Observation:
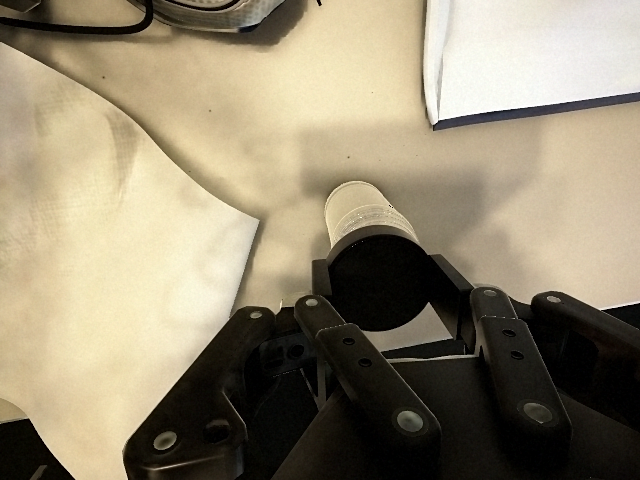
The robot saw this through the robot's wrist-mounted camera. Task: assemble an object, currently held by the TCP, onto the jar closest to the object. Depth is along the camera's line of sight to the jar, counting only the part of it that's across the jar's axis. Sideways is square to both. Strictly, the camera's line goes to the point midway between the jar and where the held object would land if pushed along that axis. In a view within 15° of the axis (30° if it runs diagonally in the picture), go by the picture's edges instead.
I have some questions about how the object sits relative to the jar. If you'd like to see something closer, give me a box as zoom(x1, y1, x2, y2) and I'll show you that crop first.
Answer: zoom(260, 160, 450, 350)
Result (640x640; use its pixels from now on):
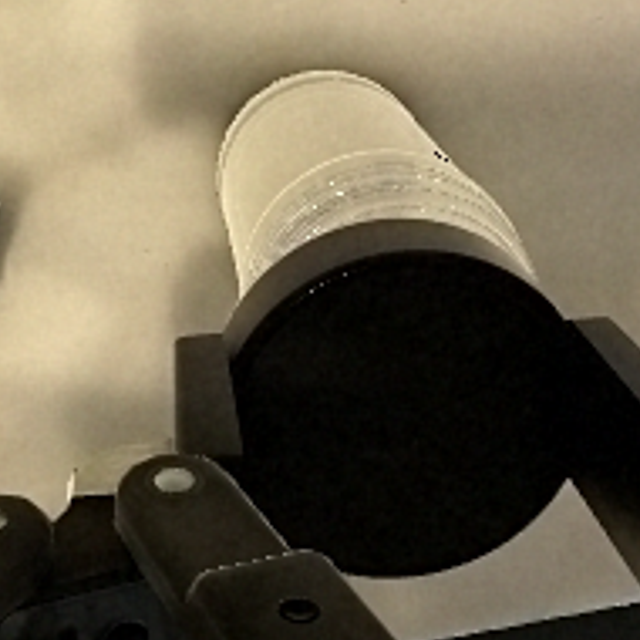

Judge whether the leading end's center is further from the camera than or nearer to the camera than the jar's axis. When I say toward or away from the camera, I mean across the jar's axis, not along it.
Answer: Nearer

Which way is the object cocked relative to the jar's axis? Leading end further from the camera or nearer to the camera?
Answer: Nearer

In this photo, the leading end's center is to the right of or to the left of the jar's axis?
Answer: Left
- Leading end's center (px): [387, 381]
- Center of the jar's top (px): [406, 340]
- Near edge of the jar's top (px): [350, 221]
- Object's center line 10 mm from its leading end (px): [401, 416]
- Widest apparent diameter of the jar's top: 279 px
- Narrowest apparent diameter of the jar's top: 250 px
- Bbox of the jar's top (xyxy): [267, 208, 544, 464]
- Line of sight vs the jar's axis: 26°
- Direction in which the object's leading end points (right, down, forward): [-0.05, -0.38, 0.92]
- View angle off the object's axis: 30°
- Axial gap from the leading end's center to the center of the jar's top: 1.50 cm
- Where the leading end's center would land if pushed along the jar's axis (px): [368, 340]
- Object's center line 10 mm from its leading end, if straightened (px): [400, 413]
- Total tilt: 3°
